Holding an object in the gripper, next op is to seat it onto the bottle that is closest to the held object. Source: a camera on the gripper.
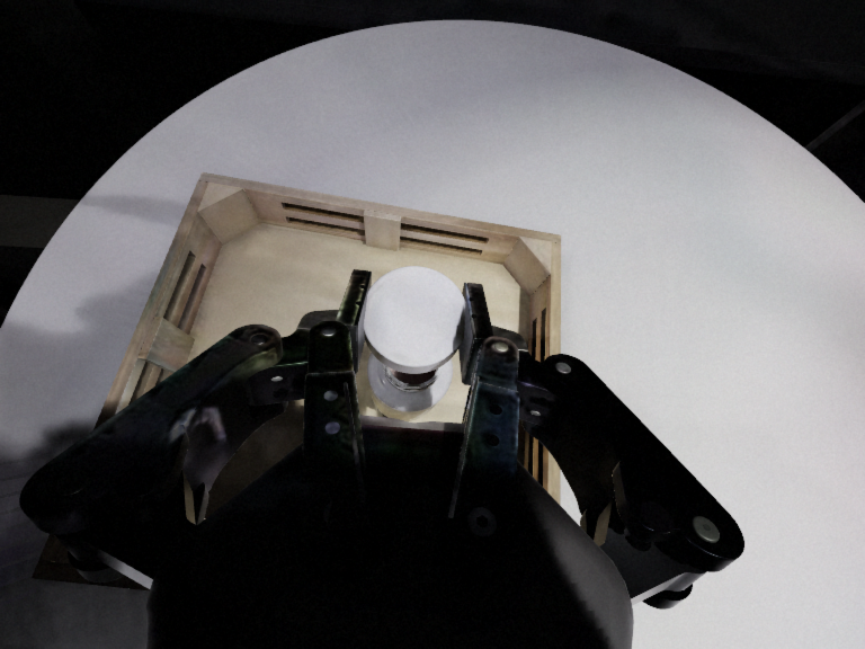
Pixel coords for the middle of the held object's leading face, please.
(413,323)

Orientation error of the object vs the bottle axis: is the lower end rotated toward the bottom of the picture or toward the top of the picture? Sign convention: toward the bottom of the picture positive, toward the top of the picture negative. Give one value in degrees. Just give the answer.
-2

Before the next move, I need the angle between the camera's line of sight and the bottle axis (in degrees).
15

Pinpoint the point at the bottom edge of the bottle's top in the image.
(413,387)

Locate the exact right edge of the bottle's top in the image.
(443,358)

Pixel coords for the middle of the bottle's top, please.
(413,358)

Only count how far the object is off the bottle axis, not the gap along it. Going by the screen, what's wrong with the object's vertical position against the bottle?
It's low

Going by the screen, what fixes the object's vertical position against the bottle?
Bring it higher

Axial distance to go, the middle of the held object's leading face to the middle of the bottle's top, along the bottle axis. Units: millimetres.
77 mm

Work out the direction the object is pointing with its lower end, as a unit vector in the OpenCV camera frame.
[-0.11, 0.31, 0.94]

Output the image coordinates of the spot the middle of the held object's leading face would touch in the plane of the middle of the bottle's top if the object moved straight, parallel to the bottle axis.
(404,368)

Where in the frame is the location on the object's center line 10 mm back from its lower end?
(415,315)
